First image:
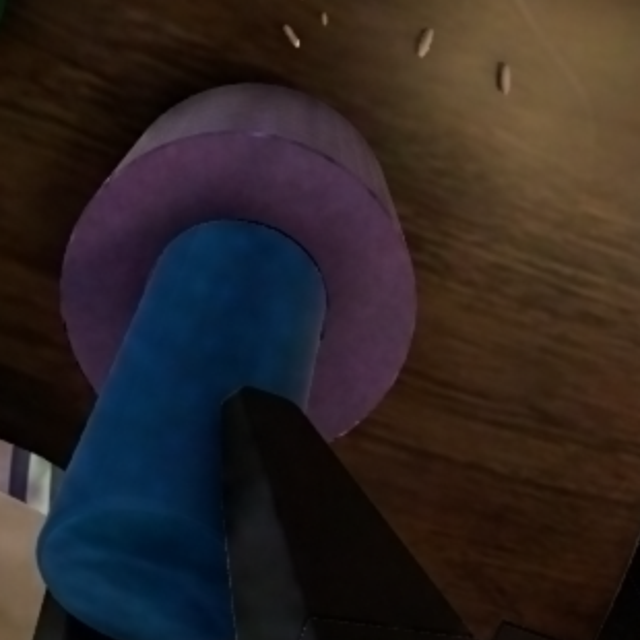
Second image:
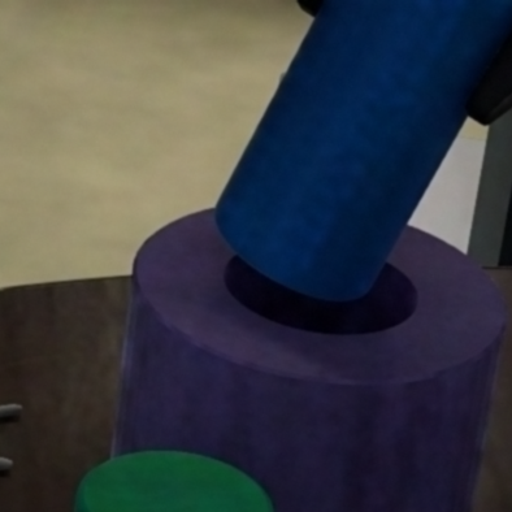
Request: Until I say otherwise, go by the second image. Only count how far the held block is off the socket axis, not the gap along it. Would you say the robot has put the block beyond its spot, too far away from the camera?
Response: No
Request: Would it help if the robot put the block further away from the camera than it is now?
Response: Yes
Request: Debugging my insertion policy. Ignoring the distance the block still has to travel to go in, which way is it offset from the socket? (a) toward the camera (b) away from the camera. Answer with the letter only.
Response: a
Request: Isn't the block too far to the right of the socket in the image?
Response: No
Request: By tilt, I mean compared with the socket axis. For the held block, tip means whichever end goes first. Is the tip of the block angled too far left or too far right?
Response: Too far left
